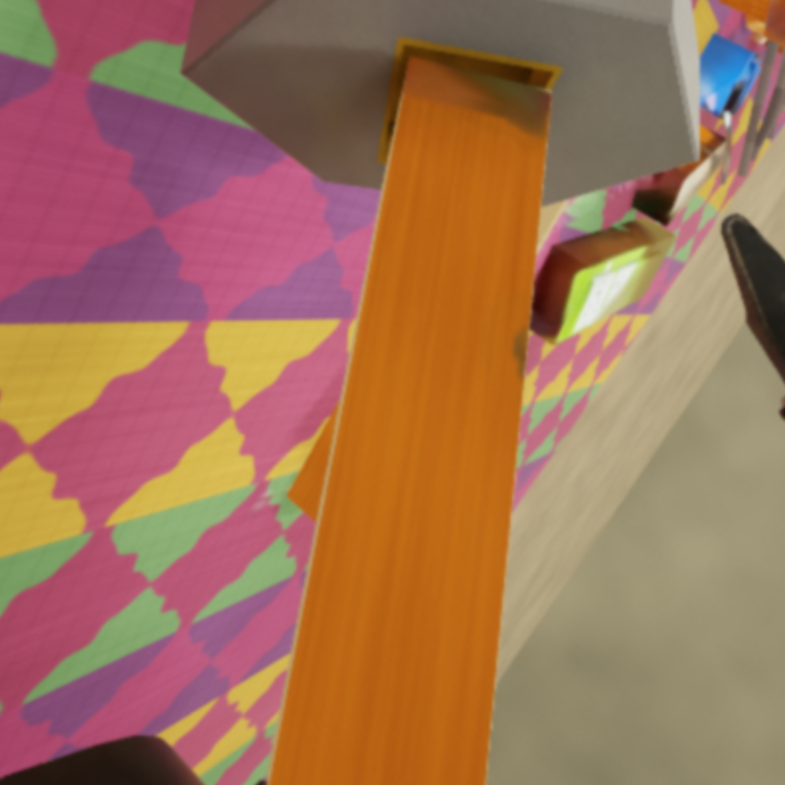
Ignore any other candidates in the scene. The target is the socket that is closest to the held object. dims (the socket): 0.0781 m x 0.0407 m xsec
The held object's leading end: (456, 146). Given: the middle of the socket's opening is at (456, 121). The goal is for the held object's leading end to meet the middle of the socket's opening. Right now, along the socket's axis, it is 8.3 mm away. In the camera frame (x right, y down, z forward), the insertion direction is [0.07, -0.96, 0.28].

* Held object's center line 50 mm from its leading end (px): (433, 294)
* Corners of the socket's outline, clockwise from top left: (403, 44), (554, 72), (494, 176), (381, 159)
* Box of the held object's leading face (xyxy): [381, 52, 552, 214]
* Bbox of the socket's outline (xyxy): [381, 44, 554, 176]
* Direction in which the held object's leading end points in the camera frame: [0.10, -0.90, 0.43]
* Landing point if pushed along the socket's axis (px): (458, 121)
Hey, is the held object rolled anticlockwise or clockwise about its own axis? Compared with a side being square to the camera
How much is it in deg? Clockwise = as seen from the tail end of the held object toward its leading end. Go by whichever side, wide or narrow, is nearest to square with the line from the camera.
Clockwise, 6 degrees
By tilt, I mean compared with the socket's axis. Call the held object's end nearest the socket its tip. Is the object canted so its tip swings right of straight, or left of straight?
Right
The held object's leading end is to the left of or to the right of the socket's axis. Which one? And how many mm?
Right, 0.7 mm
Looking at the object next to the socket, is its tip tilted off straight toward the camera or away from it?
Its tip is tilted off away from the camera.
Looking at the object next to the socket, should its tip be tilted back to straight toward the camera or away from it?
Its tip should be tilted back toward the camera.
